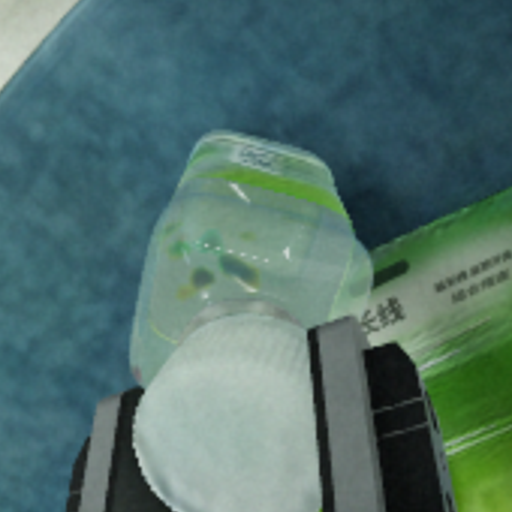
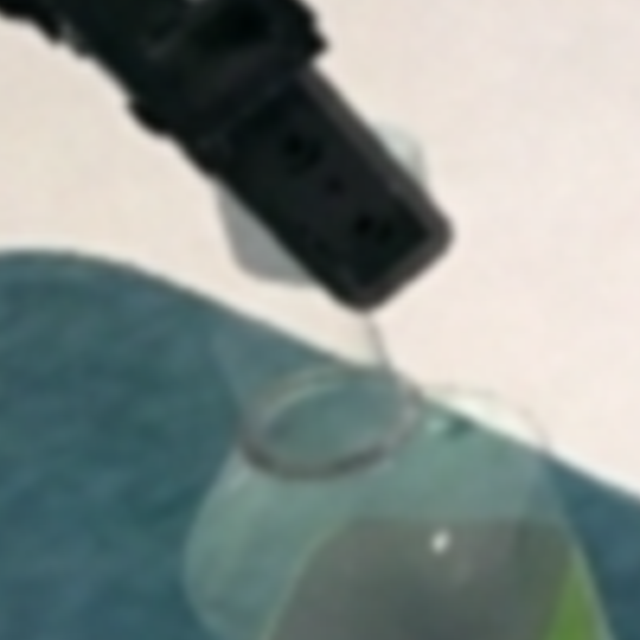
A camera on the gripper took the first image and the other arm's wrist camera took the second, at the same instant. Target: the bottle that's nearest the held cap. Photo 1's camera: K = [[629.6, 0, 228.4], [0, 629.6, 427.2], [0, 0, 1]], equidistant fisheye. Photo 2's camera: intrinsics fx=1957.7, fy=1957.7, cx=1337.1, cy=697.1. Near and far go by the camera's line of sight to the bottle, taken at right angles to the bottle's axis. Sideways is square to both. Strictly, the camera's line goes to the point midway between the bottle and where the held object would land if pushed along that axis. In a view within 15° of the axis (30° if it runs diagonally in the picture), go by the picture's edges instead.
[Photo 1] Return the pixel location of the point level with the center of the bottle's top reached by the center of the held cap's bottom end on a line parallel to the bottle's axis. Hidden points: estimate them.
(256,310)

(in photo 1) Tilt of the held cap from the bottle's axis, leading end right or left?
Right

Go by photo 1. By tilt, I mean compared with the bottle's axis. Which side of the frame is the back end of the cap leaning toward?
Left

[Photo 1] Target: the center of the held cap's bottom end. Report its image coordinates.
(255,402)

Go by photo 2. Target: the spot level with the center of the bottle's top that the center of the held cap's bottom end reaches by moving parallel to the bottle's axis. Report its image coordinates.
(407,413)

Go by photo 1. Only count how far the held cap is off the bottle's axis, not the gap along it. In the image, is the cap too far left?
No

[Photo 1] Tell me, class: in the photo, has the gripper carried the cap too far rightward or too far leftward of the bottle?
It has carried it too far rightward.

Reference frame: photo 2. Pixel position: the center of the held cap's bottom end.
(338,247)

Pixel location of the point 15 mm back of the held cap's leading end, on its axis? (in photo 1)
(235,448)

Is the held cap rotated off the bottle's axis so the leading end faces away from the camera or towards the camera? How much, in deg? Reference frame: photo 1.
Away, 5°

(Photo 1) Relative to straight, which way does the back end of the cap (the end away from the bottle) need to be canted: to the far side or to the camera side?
Far side

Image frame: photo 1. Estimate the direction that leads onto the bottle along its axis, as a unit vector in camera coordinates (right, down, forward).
[0.04, -0.59, 0.81]

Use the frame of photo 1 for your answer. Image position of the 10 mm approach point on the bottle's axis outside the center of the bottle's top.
(243,386)

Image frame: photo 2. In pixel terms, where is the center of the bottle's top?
(330,416)

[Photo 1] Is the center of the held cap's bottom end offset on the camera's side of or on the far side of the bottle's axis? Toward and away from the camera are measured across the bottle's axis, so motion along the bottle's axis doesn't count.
Camera's side

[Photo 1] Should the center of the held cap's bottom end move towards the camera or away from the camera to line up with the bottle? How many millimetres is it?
Away, 13.4 mm

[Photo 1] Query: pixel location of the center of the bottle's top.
(244,363)

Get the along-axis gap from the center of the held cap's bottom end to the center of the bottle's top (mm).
36.2 mm
